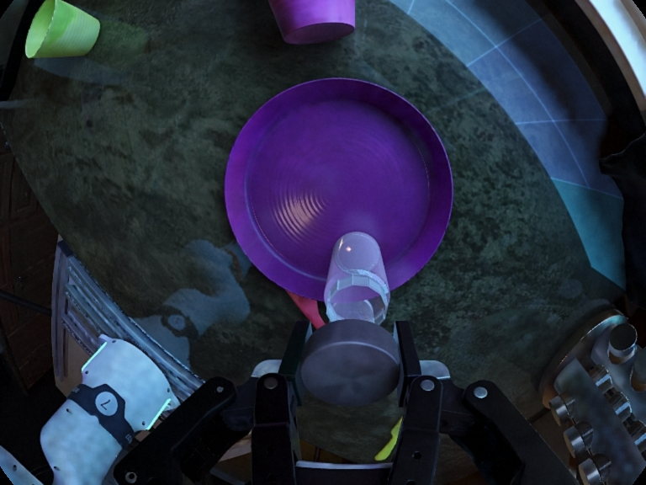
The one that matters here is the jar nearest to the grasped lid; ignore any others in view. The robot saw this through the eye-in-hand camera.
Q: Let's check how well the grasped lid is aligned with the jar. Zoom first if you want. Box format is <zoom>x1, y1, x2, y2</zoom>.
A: <zoom>260, 240, 440, 420</zoom>
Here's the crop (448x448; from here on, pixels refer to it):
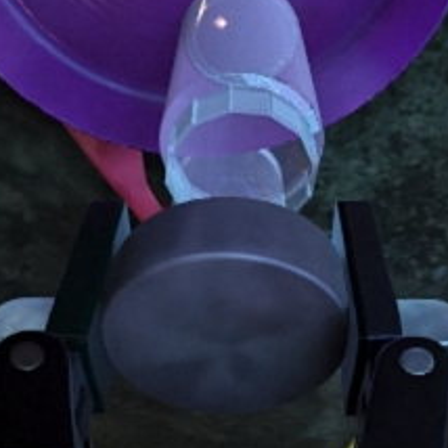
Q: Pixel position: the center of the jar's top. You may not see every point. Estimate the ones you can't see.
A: [241, 174]
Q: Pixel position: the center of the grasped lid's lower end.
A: [227, 285]
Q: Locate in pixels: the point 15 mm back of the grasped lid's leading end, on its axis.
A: [224, 346]
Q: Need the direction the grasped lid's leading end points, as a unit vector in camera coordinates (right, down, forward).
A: [0.12, -0.36, 0.93]
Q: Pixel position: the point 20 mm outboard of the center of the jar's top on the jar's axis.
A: [241, 226]
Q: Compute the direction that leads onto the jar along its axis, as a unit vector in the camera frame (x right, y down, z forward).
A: [0.11, -0.34, 0.94]
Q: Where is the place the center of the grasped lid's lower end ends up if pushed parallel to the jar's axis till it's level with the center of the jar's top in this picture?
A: [231, 165]
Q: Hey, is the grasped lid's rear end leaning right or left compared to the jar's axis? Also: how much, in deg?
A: Left, 1 deg
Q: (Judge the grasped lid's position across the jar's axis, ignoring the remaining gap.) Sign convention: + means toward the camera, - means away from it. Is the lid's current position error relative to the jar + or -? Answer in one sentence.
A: The error is +.
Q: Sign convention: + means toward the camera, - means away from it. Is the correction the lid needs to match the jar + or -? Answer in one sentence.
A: The correction is -.
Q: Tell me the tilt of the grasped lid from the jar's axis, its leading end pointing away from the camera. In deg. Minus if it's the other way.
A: -1
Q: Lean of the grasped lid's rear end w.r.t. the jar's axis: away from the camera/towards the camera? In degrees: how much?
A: Away, 1 deg
